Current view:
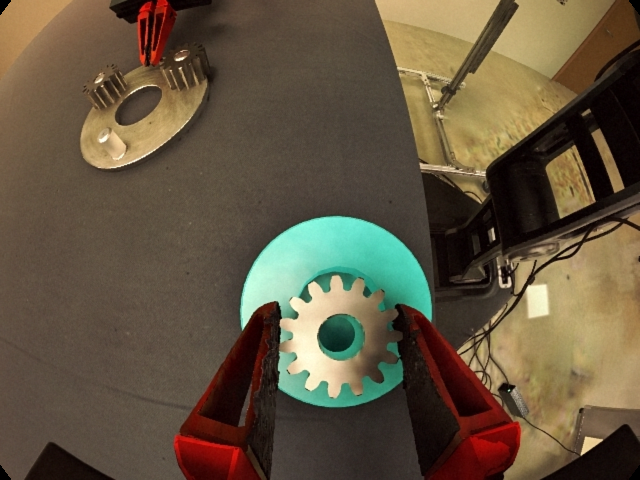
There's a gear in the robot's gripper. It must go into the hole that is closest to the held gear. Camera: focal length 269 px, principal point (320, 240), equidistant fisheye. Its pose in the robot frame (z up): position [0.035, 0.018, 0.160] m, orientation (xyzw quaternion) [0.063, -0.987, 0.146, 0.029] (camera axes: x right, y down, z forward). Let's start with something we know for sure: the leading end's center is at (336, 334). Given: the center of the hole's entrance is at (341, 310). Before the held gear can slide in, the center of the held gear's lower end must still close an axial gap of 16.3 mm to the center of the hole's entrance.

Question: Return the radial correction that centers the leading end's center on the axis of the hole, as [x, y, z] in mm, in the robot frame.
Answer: [-3.2, -10.9, 0.0]

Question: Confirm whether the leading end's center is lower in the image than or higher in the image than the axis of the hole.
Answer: Lower

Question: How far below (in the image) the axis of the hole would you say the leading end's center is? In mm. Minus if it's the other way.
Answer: +10

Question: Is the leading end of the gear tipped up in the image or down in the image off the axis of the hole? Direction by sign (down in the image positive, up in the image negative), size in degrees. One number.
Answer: +1.3

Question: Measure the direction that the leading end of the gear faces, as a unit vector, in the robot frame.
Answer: [-0.08, 0.01, -1.00]

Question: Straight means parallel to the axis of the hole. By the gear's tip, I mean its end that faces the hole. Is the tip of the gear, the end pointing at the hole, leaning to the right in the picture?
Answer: Yes

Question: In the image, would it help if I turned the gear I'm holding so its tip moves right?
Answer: No

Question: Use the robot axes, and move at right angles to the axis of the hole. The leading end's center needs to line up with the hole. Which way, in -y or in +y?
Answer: -y

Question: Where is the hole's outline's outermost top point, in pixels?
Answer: (340, 266)

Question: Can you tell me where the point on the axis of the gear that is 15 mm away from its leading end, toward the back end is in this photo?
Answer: (339, 335)

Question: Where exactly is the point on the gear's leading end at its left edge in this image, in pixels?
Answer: (286, 334)

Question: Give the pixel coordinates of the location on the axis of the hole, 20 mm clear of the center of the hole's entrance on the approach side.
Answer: (348, 309)

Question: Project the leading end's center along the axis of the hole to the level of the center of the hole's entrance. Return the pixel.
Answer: (332, 332)
